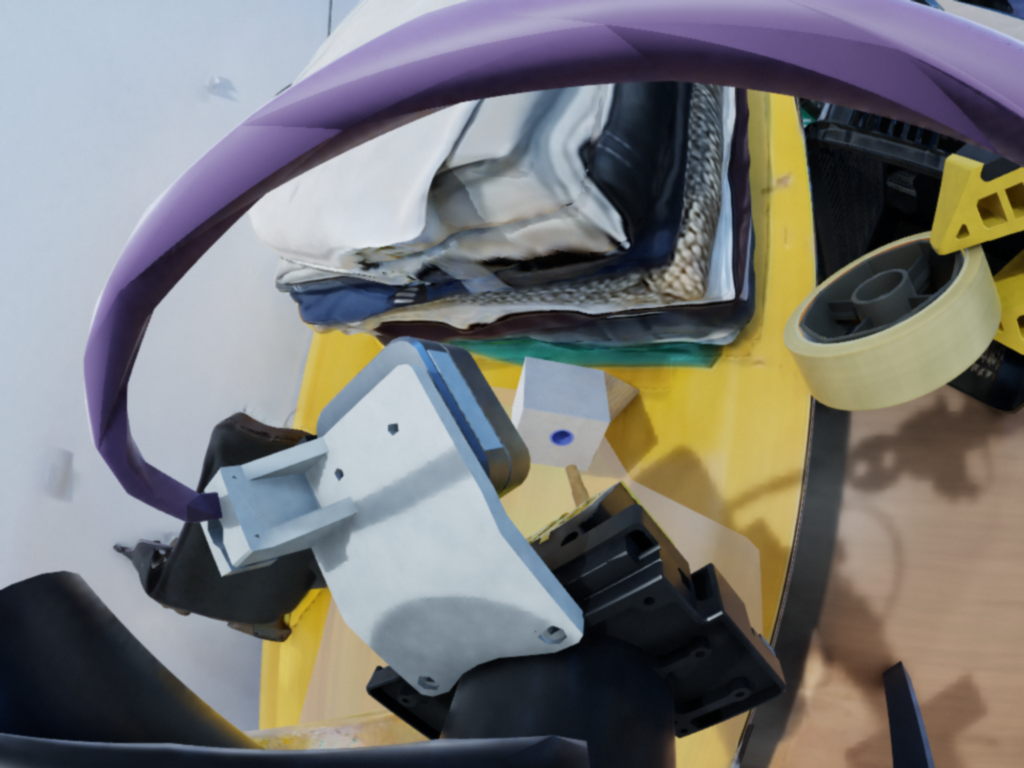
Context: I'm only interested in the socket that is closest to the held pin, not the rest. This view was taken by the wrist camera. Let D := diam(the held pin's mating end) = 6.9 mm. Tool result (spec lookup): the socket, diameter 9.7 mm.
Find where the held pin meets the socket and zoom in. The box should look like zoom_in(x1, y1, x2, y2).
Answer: zoom_in(500, 390, 630, 520)
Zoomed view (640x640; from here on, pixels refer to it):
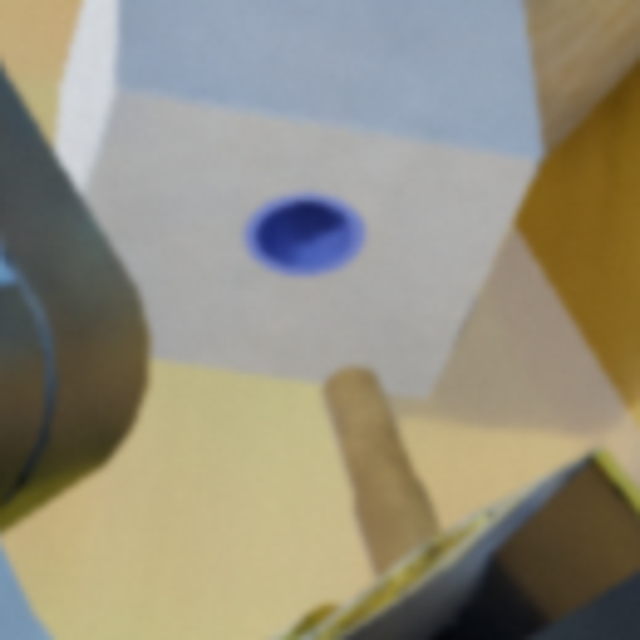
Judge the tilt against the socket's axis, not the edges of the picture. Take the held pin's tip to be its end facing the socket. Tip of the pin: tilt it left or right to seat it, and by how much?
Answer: Right by 14°
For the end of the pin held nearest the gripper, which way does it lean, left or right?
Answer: right
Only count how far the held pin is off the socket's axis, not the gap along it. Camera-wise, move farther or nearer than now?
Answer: Farther
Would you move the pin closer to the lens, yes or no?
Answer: No
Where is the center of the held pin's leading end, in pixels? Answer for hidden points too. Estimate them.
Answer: (348, 381)
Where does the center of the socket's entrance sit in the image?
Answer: (305, 235)
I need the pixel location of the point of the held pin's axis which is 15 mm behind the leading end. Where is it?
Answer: (392, 509)
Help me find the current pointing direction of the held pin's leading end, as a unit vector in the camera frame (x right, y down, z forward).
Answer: [-0.19, -0.66, 0.73]
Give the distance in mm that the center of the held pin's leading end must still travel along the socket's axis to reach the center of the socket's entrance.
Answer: 20.8 mm
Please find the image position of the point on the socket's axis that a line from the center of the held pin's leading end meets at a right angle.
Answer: (309, 398)
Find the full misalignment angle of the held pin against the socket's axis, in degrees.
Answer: 14°
